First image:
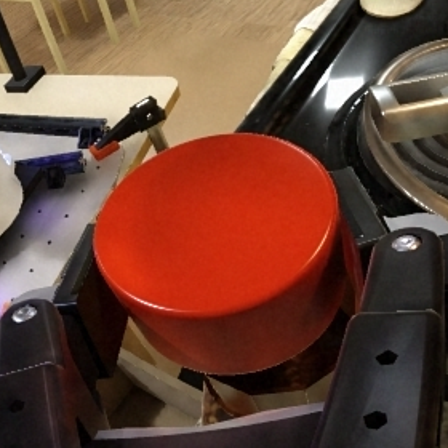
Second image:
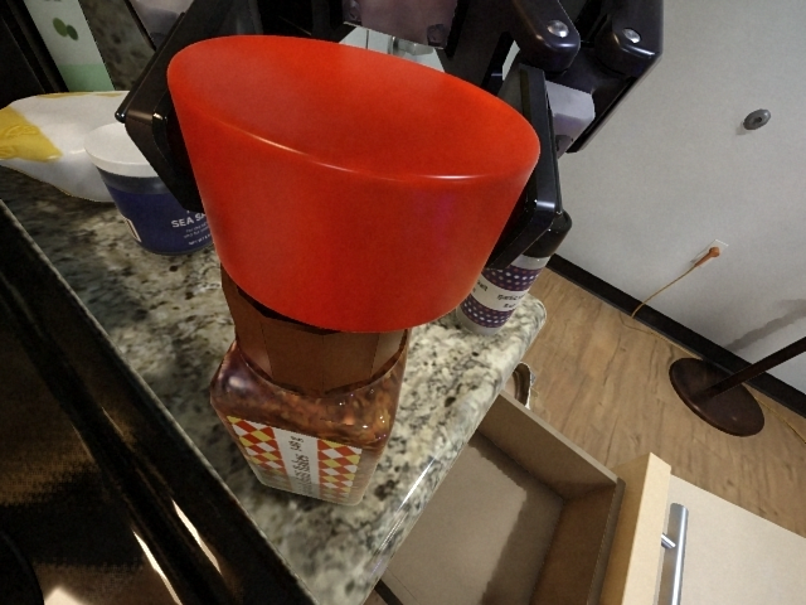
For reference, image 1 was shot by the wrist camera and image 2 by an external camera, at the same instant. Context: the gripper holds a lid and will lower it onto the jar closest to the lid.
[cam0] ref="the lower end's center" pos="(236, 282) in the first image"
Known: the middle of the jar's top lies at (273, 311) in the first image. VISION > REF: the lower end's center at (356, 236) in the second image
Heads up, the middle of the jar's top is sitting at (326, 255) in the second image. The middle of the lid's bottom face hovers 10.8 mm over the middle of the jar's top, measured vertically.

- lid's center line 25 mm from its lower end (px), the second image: (370, 112)
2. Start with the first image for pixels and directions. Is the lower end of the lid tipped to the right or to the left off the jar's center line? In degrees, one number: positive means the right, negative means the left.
1
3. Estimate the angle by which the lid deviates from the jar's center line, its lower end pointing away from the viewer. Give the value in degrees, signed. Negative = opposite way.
0
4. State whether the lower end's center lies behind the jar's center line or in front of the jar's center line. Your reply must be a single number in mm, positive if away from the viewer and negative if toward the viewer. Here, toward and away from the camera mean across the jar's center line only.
5.4
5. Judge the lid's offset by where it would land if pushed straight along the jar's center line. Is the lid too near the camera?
No
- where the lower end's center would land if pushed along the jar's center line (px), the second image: (353, 272)
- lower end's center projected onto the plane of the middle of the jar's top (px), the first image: (244, 303)
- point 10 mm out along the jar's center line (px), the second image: (327, 221)
